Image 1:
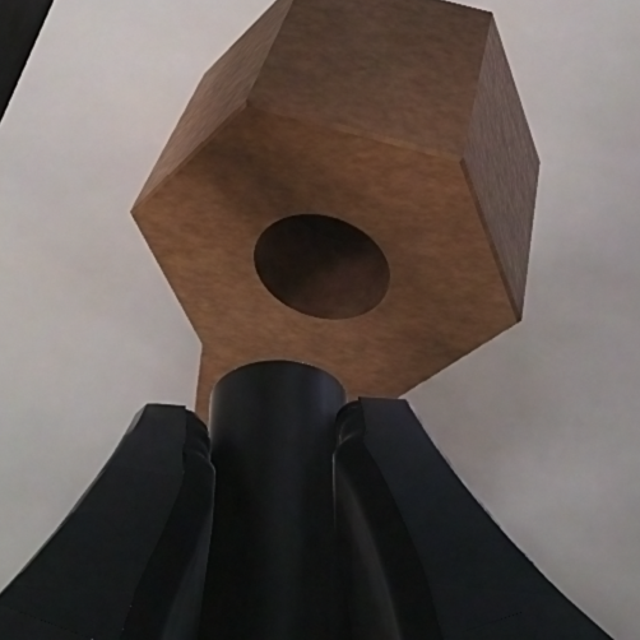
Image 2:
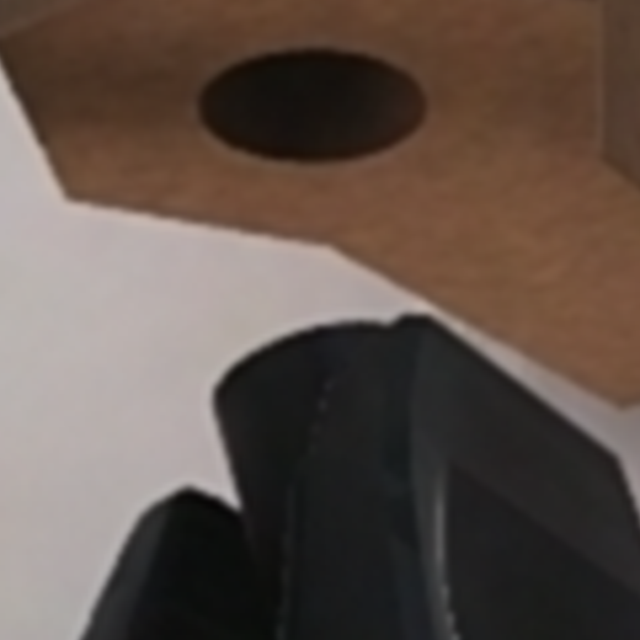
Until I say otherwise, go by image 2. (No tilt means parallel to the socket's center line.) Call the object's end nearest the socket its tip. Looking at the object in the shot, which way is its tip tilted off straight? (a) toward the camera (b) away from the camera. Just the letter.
b
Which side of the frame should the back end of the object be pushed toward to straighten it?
Left
